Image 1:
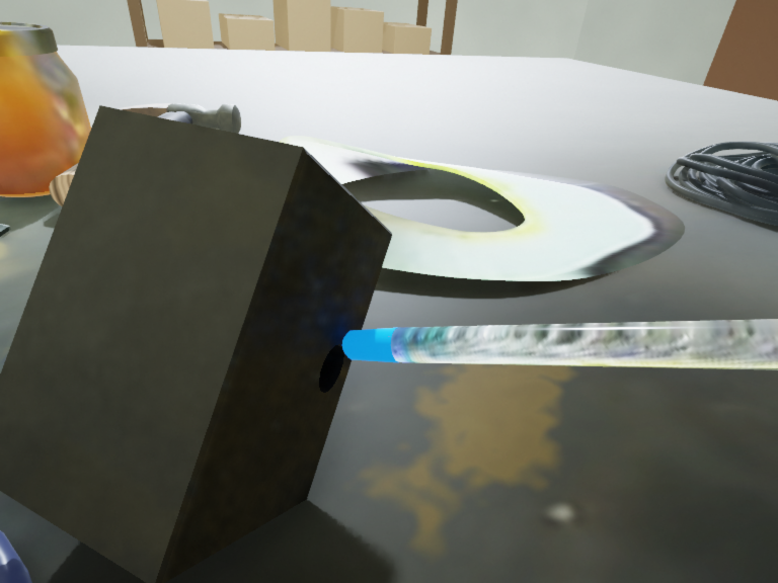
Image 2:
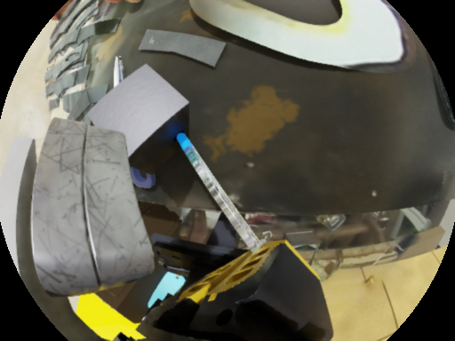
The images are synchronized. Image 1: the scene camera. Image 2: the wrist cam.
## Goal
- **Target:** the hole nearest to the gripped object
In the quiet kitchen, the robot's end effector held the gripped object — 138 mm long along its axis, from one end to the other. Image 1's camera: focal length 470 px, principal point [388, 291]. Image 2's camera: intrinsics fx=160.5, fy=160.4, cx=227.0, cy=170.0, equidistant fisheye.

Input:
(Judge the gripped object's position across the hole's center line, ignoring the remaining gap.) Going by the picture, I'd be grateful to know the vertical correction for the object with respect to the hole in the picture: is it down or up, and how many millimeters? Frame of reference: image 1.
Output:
Down, 7.0 mm

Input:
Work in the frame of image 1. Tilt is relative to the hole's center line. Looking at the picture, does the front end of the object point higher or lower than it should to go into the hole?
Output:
lower

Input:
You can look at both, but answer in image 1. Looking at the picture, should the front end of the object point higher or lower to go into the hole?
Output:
higher

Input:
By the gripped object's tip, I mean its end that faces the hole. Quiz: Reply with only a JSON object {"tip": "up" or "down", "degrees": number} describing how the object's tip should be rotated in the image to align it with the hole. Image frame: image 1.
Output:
{"tip": "up", "degrees": 15}

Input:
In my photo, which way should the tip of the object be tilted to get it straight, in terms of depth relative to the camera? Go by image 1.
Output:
Toward the camera
